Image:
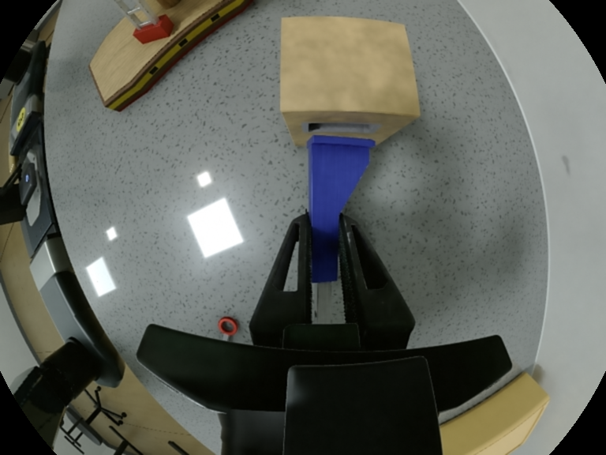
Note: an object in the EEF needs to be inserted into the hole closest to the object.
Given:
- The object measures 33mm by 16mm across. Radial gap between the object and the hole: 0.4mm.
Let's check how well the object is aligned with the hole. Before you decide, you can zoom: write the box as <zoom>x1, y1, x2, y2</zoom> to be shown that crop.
<zoom>180, 100, 500, 420</zoom>
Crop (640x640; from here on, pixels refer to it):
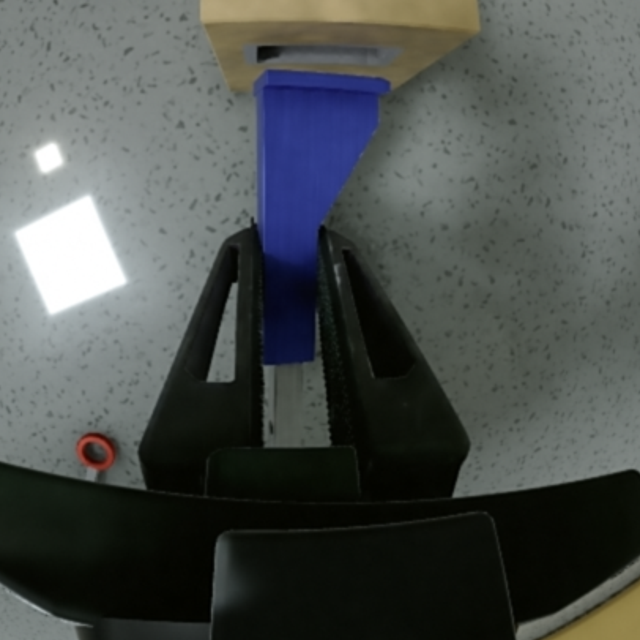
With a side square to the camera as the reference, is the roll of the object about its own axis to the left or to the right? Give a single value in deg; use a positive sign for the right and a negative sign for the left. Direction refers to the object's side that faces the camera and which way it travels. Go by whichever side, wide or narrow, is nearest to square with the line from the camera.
+20
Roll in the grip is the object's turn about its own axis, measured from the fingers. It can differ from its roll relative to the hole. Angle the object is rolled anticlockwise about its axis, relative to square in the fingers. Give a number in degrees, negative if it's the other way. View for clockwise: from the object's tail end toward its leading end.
-12
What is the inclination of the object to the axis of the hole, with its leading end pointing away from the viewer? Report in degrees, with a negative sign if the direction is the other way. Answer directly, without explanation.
0
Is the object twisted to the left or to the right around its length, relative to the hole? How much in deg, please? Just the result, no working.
12° right
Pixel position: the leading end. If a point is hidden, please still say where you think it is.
(321, 79)
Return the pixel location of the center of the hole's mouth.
(321, 55)
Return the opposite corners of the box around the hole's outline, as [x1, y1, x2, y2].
[255, 46, 392, 64]
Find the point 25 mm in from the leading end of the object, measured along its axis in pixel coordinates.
(322, 174)
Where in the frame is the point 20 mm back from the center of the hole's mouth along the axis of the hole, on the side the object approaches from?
(323, 129)
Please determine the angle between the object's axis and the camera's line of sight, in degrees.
78
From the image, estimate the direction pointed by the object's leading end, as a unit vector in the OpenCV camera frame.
[-0.01, -0.99, -0.16]
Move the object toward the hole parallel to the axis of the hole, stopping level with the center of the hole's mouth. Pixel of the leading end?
(320, 54)
